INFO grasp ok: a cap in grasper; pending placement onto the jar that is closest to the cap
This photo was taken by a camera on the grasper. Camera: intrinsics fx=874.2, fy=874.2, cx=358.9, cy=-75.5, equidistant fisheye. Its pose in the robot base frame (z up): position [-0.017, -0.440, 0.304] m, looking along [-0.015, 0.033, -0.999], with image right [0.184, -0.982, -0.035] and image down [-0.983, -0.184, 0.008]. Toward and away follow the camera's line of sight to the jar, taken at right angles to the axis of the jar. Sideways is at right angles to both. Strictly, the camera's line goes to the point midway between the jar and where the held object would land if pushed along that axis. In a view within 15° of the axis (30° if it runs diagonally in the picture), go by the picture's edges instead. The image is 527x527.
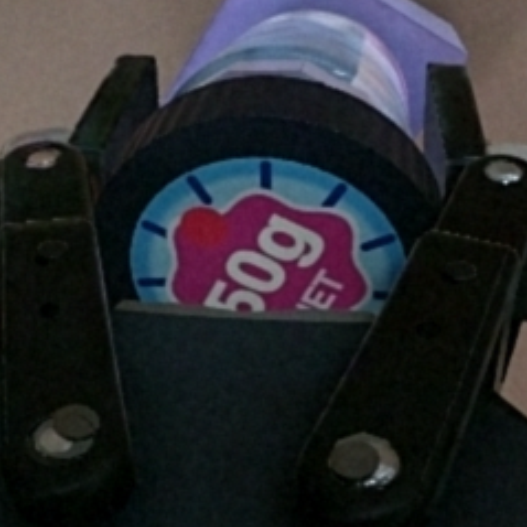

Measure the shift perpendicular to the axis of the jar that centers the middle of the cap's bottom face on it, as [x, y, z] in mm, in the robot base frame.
[0.2, 2.3, 0.0]
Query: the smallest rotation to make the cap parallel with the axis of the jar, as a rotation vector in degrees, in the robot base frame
[-4, 12, 0]
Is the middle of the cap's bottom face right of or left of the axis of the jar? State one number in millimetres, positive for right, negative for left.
2
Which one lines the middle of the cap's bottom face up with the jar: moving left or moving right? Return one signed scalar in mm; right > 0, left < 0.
-2
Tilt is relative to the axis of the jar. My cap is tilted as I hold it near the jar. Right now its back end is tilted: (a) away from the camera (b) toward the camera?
a
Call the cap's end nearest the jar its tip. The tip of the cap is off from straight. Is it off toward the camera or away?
toward
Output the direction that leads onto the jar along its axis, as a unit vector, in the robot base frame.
[0.00, 0.00, -1.00]
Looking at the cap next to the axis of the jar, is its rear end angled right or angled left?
Right
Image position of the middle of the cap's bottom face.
(275, 227)
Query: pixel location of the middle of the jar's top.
(270, 200)
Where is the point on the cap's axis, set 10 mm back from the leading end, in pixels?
(268, 264)
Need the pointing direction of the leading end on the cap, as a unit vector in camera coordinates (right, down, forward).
[0.01, -0.23, 0.97]
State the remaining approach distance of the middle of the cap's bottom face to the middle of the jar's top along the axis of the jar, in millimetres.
11 mm
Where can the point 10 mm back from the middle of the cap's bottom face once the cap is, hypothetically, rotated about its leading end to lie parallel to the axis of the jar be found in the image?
(266, 250)
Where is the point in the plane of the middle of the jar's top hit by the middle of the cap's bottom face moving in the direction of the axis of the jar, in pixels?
(283, 204)
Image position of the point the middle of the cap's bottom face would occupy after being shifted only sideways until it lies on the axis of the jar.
(260, 222)
